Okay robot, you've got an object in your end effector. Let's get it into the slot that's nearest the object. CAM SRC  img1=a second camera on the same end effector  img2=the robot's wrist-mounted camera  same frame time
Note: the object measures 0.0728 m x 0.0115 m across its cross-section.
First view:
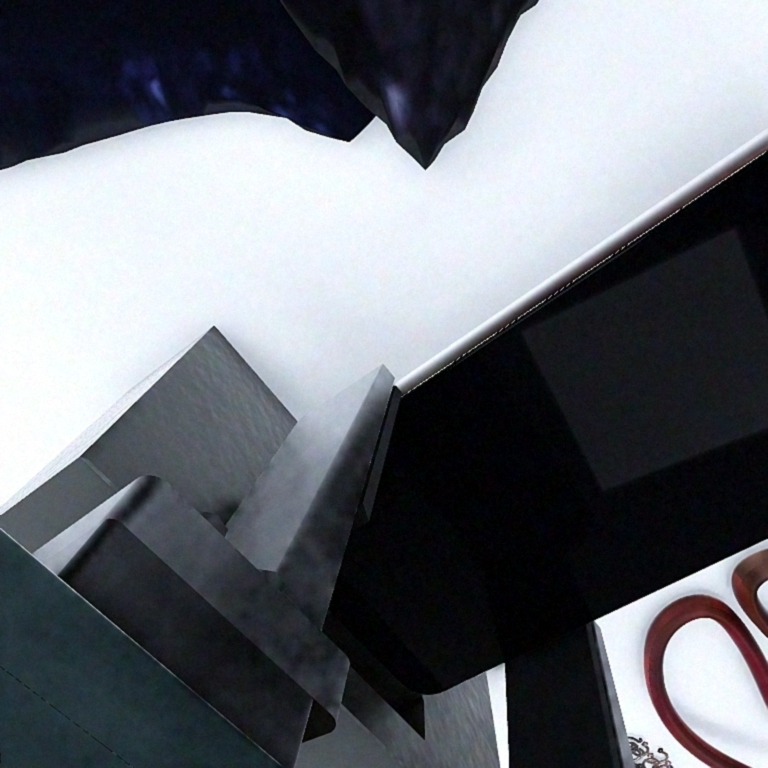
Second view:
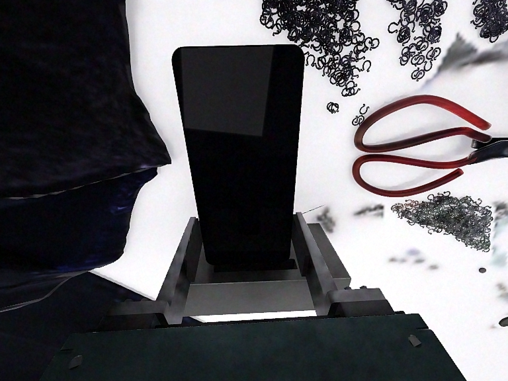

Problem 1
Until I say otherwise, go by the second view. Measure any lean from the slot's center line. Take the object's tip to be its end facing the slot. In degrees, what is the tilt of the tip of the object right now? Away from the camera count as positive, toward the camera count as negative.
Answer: +2°

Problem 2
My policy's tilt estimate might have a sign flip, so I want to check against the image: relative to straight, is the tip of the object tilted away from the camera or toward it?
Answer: The tip is tilted away from the camera.

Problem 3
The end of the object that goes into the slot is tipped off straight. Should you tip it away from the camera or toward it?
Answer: toward

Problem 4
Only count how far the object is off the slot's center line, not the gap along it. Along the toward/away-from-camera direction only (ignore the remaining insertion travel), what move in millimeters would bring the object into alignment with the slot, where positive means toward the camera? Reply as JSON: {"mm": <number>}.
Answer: {"mm": 5}

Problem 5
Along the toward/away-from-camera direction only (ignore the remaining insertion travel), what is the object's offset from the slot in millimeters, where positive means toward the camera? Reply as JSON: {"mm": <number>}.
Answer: {"mm": -5}

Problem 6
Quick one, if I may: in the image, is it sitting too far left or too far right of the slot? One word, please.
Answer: left

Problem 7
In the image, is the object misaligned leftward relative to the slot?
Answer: Yes

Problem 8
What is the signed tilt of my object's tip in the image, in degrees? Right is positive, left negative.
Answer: 2°
